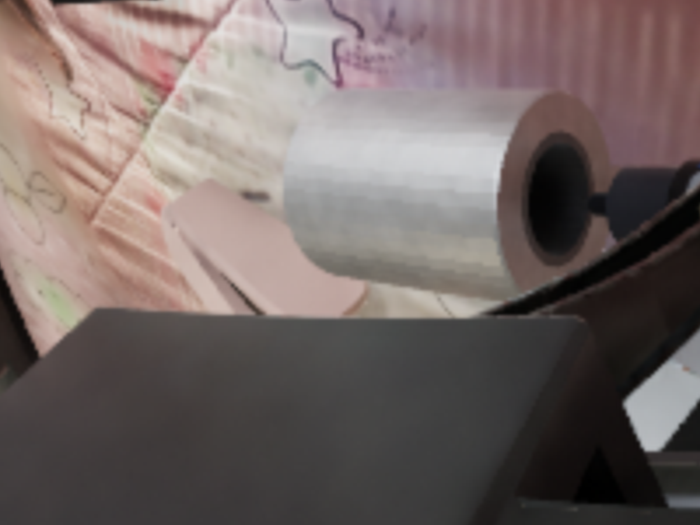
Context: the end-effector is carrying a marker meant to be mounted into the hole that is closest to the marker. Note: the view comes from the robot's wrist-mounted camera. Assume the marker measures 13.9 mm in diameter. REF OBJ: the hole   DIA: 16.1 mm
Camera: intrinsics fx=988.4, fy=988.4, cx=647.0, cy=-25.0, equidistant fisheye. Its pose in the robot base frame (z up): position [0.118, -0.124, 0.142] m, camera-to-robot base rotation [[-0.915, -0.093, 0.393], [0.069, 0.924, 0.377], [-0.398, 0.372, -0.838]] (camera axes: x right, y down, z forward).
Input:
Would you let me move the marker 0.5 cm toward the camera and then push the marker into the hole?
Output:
Not yet. Swing the marker's rear end 9 degrees away from the camera, pivoting on its leading end. Then make that move, and push it straight in.

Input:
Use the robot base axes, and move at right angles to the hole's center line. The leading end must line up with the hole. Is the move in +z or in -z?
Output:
+z

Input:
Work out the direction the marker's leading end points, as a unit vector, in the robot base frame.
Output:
[0.96, 0.25, -0.13]

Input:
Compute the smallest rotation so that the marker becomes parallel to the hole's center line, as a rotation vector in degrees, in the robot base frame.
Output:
[1, -7, -5]
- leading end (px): (589,204)
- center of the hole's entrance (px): (560,199)
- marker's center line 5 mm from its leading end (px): (617,205)
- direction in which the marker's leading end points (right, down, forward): [-0.81, 0.10, 0.58]
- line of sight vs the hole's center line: 58 degrees
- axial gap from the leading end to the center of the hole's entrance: 0.2 cm
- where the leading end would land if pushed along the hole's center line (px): (576,203)
